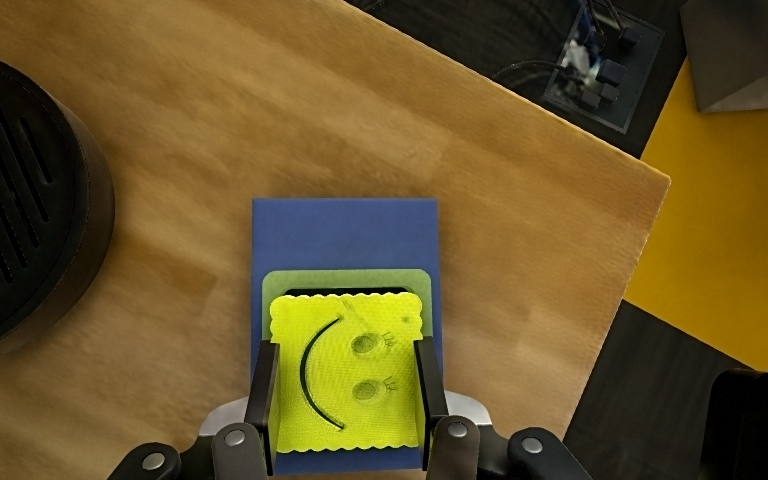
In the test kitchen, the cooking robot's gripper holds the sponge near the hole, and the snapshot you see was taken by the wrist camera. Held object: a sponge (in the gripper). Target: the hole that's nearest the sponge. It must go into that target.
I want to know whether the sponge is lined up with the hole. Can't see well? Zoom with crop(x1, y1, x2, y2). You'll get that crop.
crop(240, 230, 490, 480)
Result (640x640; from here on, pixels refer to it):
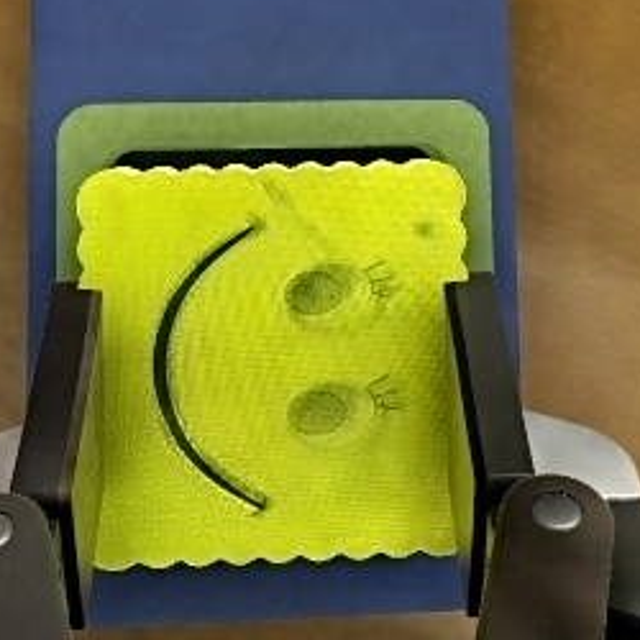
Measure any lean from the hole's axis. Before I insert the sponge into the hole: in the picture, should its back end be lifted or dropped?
Lifted
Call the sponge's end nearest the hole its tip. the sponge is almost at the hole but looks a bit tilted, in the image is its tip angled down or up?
its tip is angled up.
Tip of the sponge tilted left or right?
Right
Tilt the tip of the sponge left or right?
Left
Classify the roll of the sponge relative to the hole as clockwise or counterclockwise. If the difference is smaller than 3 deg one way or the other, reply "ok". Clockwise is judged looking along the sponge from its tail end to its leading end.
ok
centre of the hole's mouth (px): [278, 320]
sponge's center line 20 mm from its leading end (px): [275, 361]
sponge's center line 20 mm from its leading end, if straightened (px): [282, 351]
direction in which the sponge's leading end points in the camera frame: [-0.06, 0.07, 1.00]
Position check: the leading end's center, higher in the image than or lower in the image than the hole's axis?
lower
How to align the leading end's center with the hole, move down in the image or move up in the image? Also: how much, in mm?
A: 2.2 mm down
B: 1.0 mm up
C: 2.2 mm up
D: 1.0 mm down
C
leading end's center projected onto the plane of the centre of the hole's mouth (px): [276, 336]
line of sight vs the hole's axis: 5 deg
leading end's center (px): [276, 338]
